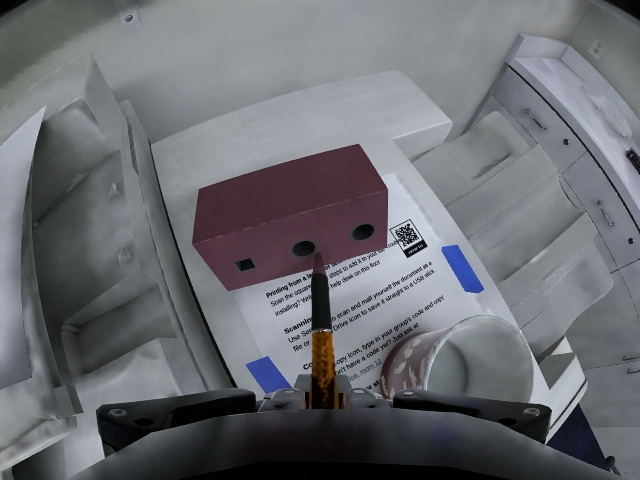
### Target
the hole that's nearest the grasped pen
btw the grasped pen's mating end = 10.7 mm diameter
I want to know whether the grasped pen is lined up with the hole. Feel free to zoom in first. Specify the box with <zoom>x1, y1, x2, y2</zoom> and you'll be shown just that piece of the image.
<zoom>260, 210, 360, 310</zoom>
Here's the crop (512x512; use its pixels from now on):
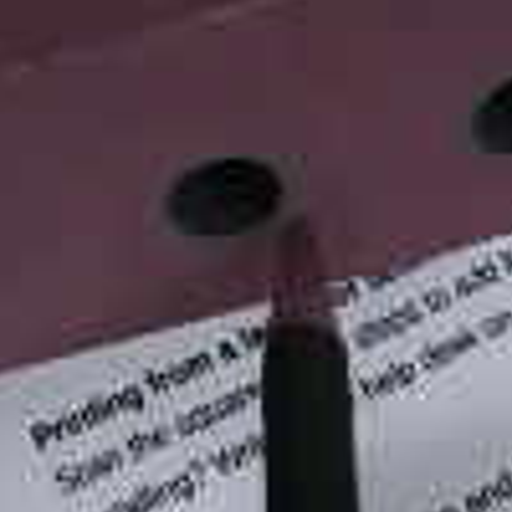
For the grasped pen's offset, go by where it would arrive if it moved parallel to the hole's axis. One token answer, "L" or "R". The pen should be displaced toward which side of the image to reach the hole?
L
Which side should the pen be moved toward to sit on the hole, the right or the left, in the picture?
left
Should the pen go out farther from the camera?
No
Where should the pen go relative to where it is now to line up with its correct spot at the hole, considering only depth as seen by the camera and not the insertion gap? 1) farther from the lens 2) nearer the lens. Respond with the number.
2
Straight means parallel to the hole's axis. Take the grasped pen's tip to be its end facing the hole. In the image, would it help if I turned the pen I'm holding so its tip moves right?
No
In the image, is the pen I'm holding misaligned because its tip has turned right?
Yes
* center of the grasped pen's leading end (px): (298, 226)
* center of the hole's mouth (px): (224, 198)
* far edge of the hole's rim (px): (234, 234)
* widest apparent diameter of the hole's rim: 118 px
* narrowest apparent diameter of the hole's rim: 75 px
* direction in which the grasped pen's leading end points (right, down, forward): [-0.04, -0.76, 0.64]
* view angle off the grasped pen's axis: 52.6°
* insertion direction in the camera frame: [-0.21, -0.73, 0.65]
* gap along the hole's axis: 3.8 mm
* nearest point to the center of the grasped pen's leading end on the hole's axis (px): (229, 221)
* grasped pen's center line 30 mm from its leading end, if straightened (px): (353, 422)
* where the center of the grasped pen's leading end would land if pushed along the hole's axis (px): (292, 203)
